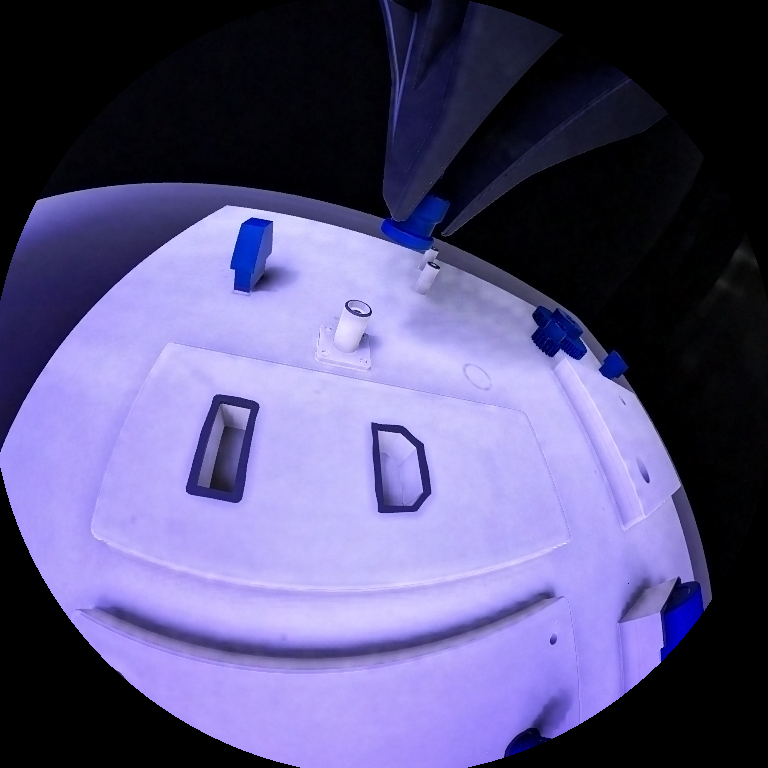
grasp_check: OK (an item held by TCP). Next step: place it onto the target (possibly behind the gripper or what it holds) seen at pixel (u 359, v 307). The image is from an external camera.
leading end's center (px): (405, 238)
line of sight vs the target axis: 60°
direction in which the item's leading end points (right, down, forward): [-0.36, 0.62, 0.69]
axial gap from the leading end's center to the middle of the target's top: 23.1 mm
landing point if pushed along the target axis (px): (375, 304)
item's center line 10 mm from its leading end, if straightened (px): (420, 207)

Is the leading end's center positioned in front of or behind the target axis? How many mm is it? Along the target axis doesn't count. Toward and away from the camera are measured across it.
behind, 5.1 mm

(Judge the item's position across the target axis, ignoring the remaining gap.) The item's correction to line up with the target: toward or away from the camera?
Toward
